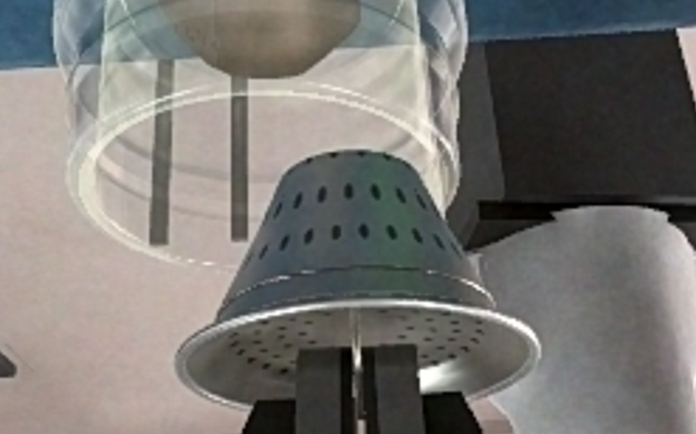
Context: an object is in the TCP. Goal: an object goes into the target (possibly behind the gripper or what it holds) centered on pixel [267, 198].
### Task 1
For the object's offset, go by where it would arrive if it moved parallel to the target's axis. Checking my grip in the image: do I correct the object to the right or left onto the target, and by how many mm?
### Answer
Left, 11.8 mm
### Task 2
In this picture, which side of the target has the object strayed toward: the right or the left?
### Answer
It has strayed toward the right.
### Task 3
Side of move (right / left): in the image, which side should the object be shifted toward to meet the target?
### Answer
Left
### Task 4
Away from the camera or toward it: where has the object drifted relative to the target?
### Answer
Toward it
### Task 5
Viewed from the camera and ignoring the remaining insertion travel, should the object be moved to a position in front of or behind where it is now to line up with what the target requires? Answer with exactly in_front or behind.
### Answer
behind
